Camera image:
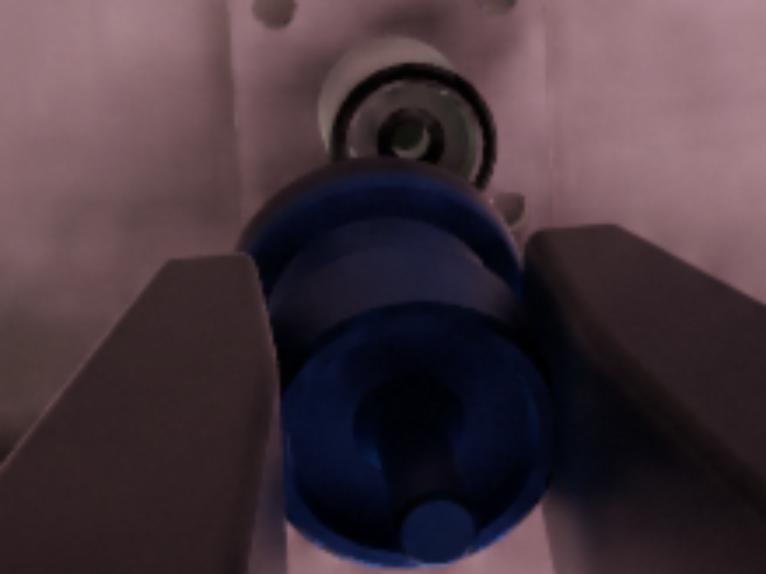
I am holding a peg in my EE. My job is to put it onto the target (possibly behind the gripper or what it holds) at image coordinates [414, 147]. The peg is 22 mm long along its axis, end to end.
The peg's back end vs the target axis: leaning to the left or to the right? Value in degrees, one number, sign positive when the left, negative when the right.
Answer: -3
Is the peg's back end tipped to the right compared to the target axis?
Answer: Yes
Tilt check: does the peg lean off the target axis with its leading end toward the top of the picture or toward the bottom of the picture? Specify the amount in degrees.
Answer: Up, 15 degrees
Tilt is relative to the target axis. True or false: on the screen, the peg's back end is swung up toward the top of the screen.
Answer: False
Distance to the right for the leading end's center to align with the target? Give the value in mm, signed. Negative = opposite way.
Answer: 2
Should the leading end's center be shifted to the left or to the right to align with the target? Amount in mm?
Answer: Right, 2 mm
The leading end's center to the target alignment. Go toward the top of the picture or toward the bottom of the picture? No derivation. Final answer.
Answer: Up
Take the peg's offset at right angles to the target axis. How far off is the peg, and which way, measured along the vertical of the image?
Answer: 6 mm toward the bottom
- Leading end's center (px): [372, 288]
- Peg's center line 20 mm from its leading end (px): [430, 504]
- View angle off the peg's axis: 27 degrees
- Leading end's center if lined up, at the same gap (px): [423, 162]
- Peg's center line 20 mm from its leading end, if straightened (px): [405, 386]
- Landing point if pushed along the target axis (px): [365, 268]
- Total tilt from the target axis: 15 degrees
